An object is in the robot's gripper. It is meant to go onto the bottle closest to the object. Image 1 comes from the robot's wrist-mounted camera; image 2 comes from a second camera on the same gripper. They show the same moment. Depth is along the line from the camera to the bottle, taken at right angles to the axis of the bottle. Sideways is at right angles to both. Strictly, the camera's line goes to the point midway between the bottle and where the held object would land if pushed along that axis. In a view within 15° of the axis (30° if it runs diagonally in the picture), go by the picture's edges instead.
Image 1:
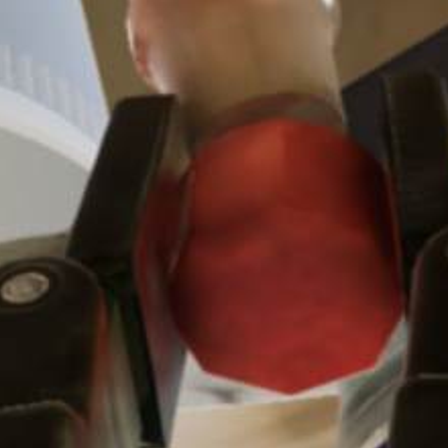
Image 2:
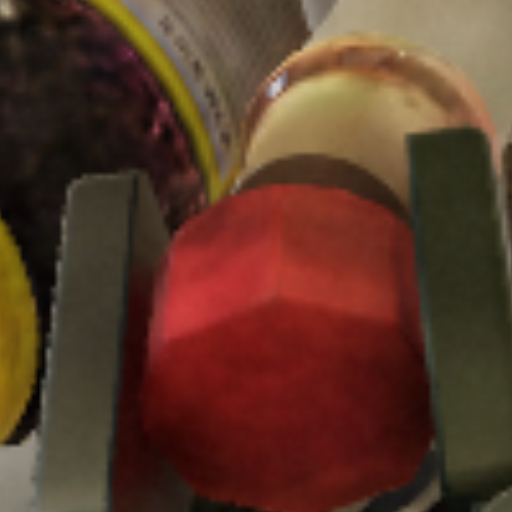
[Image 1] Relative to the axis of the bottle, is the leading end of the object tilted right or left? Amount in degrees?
right, 10°
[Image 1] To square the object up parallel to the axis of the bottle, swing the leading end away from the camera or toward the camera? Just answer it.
toward
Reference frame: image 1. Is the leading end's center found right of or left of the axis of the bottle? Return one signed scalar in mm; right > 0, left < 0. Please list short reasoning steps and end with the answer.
Leading end at [284, 213], bottle at [269, 146]
Gap along the axis ≈ 9.6 mm
Pushed straight on, it lands at [265, 145]
Its miss has a component of 3.6 px left
Scale that way ≈ 8.83 px/mm
Offset = 3.6 / 8.83 = 0.4 mm
So: -0.4
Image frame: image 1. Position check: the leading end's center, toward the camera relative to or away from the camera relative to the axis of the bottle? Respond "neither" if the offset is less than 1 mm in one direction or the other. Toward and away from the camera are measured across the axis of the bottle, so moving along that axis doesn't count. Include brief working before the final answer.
Image 1: leading end at [284, 213], bottle at [269, 146]
Image 2: leading end at [296, 297], bottle at [318, 245]
Let g be the gap along the axis, d the offset away from image 1's camera, and s the offset to the right in image 1
s ≈ -0.4 mm
In image 1 it looks 7.3 mm out along the axis: 0.78 g + 0.62 d = 7.3
In image 2 it looks 4.8 mm out along the axis: 0.49 g - 0.68 d + 0.55 s = 4.8
Solving: g = 9.7 mm, d = -0.4 mm
So: neither
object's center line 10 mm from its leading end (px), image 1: [284, 275]
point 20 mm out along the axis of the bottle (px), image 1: [311, 293]
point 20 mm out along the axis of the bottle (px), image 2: [256, 350]
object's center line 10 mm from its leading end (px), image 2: [293, 377]
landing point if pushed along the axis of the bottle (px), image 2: [323, 249]
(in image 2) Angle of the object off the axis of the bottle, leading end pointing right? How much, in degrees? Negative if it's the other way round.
-18
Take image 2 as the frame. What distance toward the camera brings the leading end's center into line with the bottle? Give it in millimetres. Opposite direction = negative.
0.1
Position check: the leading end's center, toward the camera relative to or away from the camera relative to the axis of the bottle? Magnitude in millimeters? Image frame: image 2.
away, 0.1 mm
